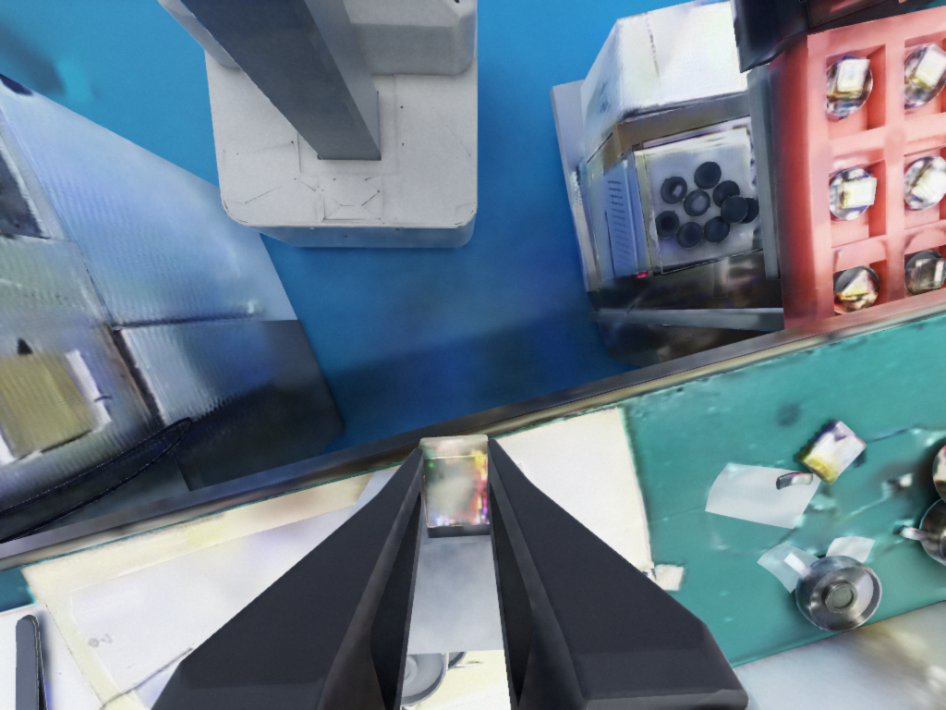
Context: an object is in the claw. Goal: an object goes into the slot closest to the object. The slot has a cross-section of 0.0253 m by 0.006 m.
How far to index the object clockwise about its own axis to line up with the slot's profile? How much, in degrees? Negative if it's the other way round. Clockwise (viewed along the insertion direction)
1
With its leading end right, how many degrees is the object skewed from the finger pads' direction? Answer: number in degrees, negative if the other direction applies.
4
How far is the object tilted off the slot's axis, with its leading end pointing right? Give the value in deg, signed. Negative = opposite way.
0
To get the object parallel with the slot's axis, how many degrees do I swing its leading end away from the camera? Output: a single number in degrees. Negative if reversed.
-1
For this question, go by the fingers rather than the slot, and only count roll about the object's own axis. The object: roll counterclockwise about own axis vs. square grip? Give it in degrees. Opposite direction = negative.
-2
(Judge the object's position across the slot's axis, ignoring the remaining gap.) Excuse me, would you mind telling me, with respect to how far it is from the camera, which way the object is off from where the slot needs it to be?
Too far from the camera
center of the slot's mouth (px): (460, 530)
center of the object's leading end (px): (459, 522)
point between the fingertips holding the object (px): (455, 455)
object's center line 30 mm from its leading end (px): (454, 446)
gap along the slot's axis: 2 mm
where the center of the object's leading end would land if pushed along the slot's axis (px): (460, 527)
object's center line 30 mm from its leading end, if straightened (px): (453, 446)
